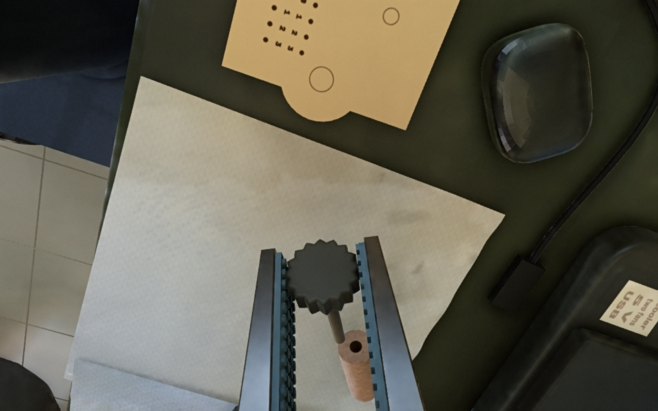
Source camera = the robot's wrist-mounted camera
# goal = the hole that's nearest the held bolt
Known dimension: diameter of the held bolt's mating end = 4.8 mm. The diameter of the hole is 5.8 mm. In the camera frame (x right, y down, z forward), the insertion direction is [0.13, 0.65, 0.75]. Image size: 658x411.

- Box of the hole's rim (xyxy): [349, 340, 361, 352]
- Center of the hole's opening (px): [355, 346]
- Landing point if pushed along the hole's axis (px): [345, 360]

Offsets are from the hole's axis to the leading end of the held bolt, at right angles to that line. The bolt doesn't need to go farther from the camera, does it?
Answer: Yes, it does.
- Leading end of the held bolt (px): [339, 338]

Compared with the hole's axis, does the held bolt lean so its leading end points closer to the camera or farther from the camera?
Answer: Farther

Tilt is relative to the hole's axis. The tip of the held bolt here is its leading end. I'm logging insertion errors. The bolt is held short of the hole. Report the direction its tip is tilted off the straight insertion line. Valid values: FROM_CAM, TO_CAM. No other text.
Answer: FROM_CAM
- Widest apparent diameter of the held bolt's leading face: 11 px
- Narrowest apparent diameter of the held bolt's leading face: 11 px

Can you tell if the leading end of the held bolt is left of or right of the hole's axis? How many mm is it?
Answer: 6 mm left

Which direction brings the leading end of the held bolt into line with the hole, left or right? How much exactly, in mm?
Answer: 6 mm right
